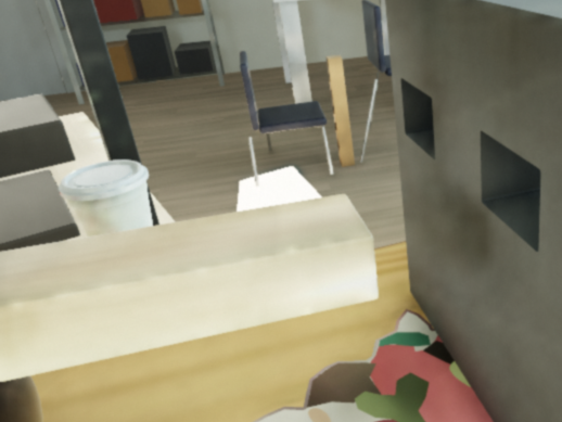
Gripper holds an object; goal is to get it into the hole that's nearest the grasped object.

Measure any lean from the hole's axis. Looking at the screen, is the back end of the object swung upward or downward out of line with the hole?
upward
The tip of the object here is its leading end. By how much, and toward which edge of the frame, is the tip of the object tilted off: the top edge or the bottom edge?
2° toward the bottom edge
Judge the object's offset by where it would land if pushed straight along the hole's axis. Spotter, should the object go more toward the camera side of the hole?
Yes
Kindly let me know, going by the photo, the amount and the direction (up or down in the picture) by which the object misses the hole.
Down, 4.9 mm
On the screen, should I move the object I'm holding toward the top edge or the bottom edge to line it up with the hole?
top
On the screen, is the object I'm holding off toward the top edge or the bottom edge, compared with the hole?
bottom
